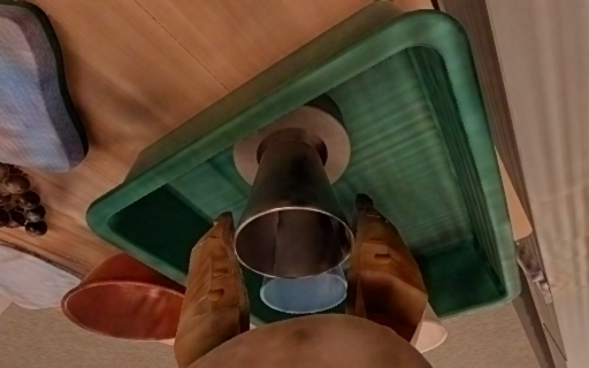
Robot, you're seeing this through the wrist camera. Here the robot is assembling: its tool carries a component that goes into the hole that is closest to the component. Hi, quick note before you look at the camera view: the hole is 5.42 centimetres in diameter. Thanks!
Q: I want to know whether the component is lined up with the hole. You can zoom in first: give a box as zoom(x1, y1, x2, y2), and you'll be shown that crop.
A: zoom(170, 120, 350, 300)
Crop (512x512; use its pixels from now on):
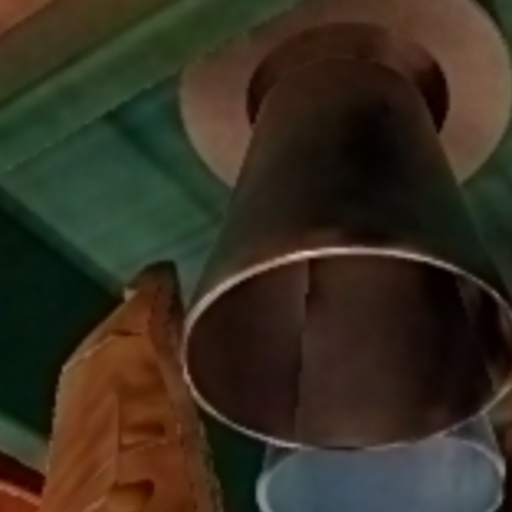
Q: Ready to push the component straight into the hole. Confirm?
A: Yes. It's lined up and straight, so guide it straight in.
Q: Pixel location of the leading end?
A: (343, 120)
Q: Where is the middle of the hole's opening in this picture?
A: (348, 106)
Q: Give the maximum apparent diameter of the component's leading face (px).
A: 166 px
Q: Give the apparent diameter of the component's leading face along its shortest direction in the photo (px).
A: 126 px
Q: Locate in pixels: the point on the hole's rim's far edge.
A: (351, 179)
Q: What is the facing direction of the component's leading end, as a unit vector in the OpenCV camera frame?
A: [-0.03, -0.69, 0.72]
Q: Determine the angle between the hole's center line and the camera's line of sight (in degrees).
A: 39°
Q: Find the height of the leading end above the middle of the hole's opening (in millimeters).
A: 5.4 mm
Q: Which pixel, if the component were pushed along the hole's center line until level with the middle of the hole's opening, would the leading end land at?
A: (342, 108)
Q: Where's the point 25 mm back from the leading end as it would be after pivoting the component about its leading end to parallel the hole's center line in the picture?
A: (346, 185)
